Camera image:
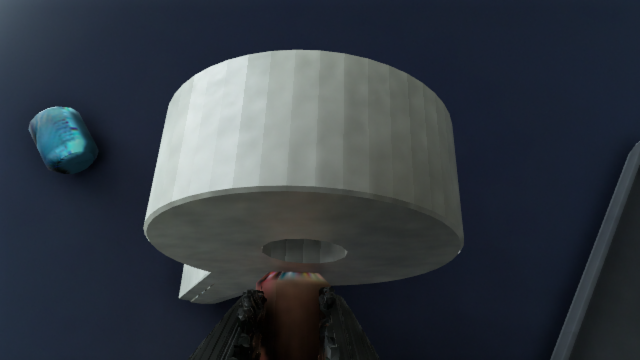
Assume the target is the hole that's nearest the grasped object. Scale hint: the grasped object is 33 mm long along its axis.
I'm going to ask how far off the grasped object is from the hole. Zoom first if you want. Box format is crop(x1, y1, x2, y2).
crop(210, 160, 410, 360)
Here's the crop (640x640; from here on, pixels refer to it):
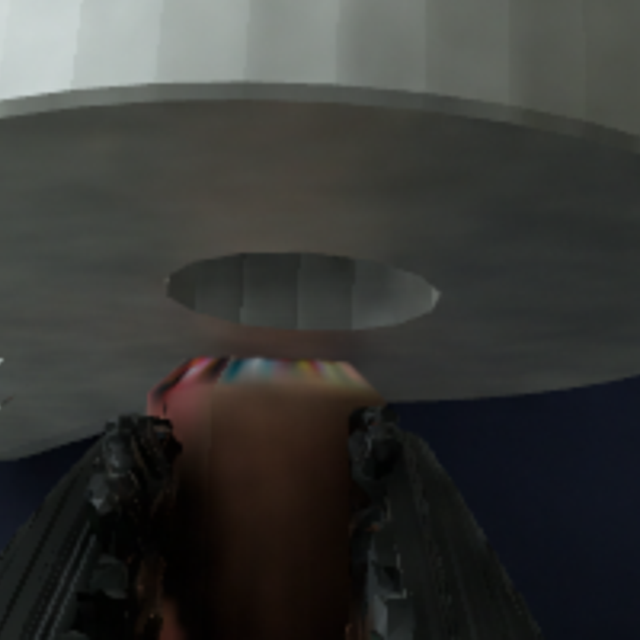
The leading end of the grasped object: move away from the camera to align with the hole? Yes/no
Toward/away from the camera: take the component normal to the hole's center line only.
No
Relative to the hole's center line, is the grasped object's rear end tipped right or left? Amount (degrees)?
1° right
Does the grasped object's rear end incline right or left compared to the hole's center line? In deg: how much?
1° right
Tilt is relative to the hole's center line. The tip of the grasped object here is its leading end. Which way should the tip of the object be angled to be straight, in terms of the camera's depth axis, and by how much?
Away from the camera, 11°
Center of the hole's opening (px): (302, 294)
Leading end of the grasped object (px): (268, 361)
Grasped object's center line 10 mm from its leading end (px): (262, 514)
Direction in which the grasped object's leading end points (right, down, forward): [0.03, -0.97, 0.25]
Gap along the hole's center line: 0.0022 m
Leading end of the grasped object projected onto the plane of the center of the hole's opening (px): (270, 330)
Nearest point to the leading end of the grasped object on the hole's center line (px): (300, 328)
